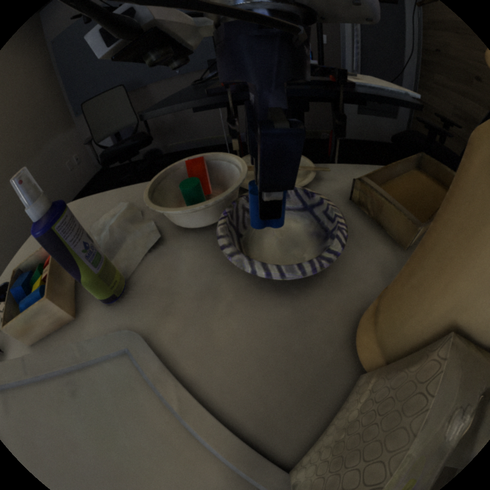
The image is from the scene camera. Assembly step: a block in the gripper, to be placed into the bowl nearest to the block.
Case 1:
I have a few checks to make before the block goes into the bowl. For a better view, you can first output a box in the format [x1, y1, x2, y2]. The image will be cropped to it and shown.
[180, 100, 400, 320]
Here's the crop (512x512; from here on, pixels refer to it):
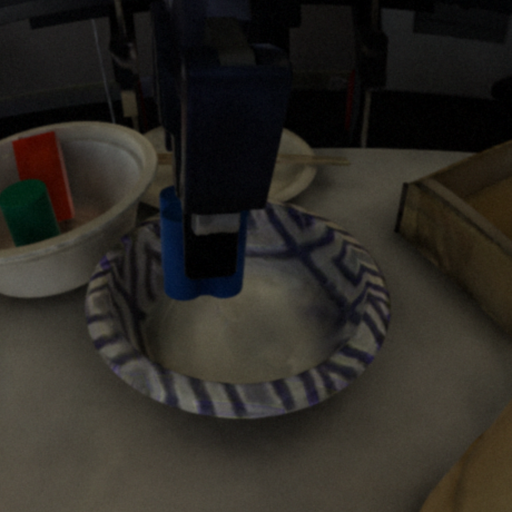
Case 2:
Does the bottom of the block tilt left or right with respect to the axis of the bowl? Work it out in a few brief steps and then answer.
Bottom at (201, 276)
10 mm back along its center line: (201, 258)
If it were straight, that would be at (199, 260)
The difference has a component of 1.4 px right
At about 2.18 px/mm, that's 1.4 / 2.18 = 0.6 mm
Its top leans asin(0.6 / 10) = 3° that way, so its bottom points left
Answer: left
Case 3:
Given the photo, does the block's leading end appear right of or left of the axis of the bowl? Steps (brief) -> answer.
Bottom at (201, 276), bowl at (238, 275)
Gap along the axis ≈ 5.3 mm
Pushed straight in, it lands at (201, 284)
Its miss has a component of 36.7 px left
Scale that way ≈ 2.07 px/mm
Offset = 36.7 / 2.07 = 17.7 mm
Answer: left
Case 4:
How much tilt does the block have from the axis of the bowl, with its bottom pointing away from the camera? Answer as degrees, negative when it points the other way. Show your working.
If it were straight, the block would be seen about 47° from end-on
It's seen about 54° from end-on
Its top leans 54 - 47 = 7° farther from the camera, so its bottom points closer to the camera
Answer: -7
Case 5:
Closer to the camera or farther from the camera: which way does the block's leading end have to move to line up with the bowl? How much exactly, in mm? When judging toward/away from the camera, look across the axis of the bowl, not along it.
5.0 mm farther
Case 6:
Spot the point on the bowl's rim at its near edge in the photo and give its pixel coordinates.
(244, 384)
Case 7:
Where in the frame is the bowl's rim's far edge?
(231, 201)
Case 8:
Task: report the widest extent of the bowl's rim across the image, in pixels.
259
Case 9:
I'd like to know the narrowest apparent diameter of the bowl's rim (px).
180
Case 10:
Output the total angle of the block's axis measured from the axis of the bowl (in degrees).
8
